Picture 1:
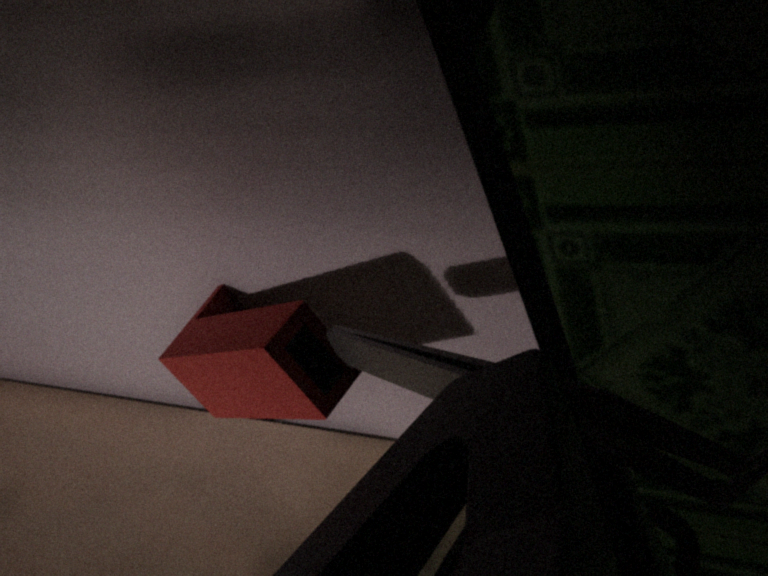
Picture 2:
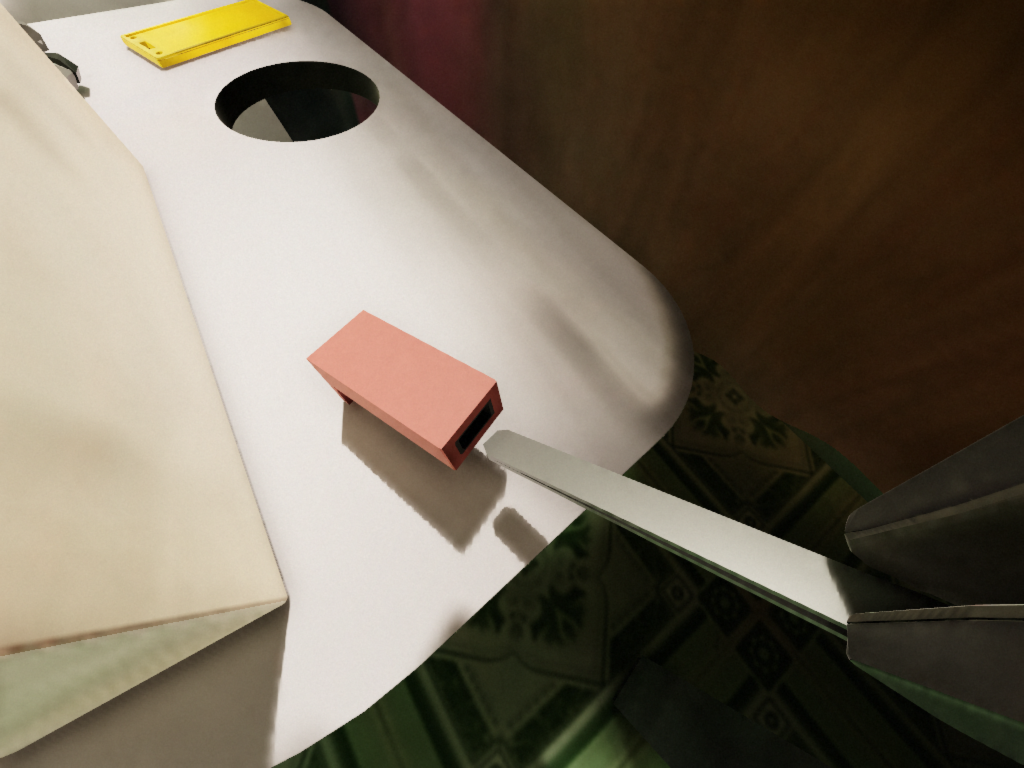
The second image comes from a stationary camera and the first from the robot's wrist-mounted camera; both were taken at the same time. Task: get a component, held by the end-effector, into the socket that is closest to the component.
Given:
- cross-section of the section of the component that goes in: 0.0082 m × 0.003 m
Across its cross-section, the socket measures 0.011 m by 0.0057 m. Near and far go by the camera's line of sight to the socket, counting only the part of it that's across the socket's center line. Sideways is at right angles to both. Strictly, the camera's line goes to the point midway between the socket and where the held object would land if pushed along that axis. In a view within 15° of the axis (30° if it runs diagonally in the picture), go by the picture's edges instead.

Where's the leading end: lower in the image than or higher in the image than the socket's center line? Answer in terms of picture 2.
Lower
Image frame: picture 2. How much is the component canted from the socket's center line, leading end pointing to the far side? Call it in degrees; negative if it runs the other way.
16
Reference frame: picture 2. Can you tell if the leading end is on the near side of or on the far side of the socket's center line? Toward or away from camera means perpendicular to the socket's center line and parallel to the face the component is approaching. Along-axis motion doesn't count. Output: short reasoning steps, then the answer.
Picture 2: leading end at (490, 440), socket at (475, 427)
Picture 1: leading end at (336, 343), socket at (315, 359)
Let g be the gap along the axis, d the offset away from picture 2's camera, and s the offset downward in picture 2
s ≈ 0.9 mm
In picture 2 it looks 4.7 mm out along the axis: 0.91 g + 0.41 d = 4.7
In picture 1 it looks -2.9 mm across the axis (down is positive): -0.85 d + 0.53 s = -2.9
Solving: g = 3.4 mm, d = 4.0 mm
=> Far side
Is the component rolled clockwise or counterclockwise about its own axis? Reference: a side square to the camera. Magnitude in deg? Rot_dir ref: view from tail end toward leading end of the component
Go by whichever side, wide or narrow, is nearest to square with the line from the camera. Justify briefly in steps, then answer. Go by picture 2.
Across its leading end, its midline runs from (481, 450) to (498, 431)
Square to the camera, that would run from (484, 453) to (496, 427)
So it's rolled about 28° clockwise
=> Clockwise, 28°
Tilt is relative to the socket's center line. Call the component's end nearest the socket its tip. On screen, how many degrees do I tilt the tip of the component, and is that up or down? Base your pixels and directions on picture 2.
5°, up
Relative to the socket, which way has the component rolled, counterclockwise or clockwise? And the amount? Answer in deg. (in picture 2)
Clockwise, 9°
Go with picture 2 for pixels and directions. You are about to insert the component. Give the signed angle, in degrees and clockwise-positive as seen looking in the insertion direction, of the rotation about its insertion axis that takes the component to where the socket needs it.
-9°
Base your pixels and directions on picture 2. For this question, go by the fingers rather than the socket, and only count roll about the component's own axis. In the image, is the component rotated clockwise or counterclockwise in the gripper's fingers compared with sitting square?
clockwise
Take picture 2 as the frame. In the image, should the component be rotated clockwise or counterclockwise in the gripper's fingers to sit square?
counterclockwise
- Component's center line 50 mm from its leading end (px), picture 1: (474, 389)
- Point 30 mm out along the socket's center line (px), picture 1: (416, 352)
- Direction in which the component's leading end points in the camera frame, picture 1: [-0.44, -0.07, 0.90]
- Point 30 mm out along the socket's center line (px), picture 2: (593, 498)
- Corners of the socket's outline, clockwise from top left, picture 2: (487, 403), (491, 415), (463, 450), (458, 440)
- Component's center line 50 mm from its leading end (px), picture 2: (728, 550)
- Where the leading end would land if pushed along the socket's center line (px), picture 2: (479, 433)
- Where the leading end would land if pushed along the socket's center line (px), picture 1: (326, 344)
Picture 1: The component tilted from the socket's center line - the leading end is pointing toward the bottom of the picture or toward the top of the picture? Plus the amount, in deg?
Up, 10°
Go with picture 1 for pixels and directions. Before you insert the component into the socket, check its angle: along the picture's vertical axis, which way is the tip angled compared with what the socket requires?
Up
